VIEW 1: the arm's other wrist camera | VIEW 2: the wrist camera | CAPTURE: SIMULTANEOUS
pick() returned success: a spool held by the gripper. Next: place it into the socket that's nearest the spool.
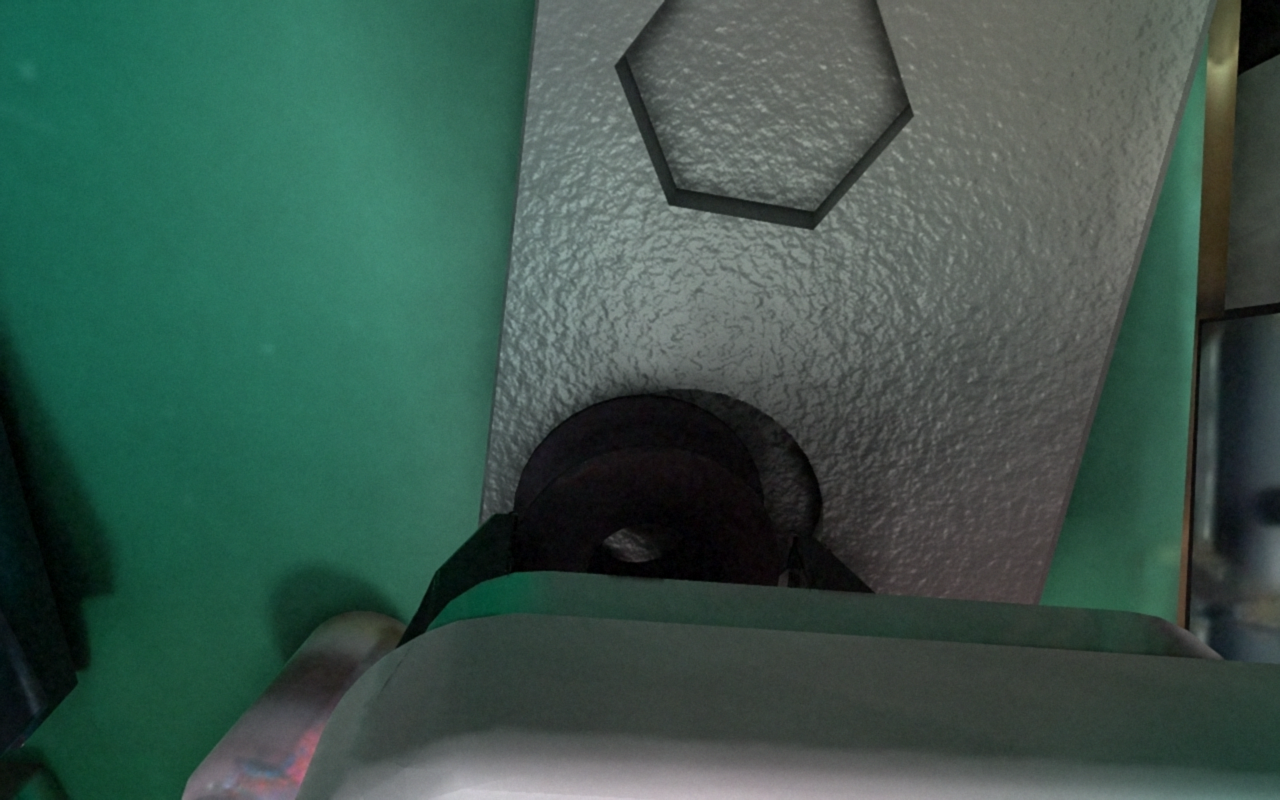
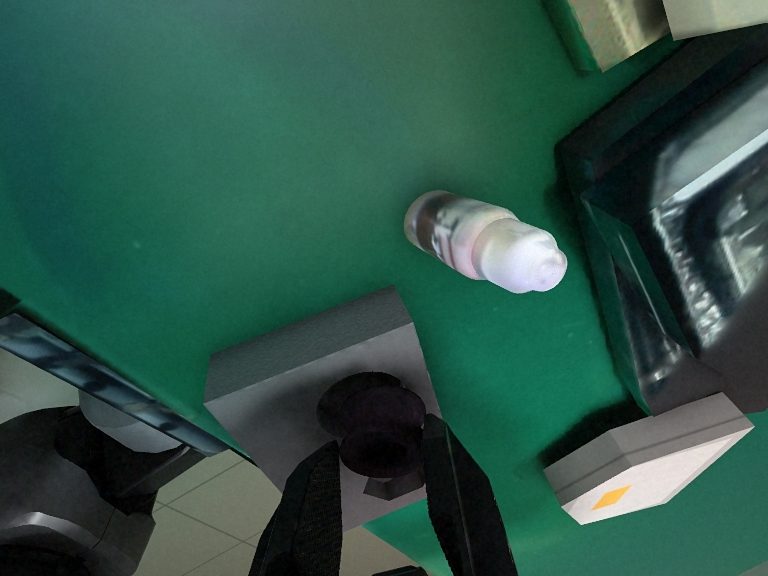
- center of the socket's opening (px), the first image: [688, 517]
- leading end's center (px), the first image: [638, 513]
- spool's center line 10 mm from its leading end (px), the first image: [644, 551]
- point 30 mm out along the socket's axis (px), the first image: [662, 634]
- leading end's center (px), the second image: [383, 413]
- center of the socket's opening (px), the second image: [363, 406]
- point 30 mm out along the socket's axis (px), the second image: [382, 477]
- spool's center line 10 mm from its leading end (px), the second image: [384, 437]
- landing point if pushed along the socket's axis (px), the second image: [379, 403]
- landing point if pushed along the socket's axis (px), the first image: [643, 497]

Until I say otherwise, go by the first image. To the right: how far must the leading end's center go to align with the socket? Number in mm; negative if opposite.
6

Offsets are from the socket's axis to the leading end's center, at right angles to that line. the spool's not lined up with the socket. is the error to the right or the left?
to the left

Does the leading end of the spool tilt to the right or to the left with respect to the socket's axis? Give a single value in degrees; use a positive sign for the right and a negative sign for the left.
-12

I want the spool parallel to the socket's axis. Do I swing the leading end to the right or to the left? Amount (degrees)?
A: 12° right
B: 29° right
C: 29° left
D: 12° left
A

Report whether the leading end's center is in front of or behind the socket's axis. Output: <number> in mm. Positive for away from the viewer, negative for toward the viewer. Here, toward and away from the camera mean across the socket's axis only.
-1
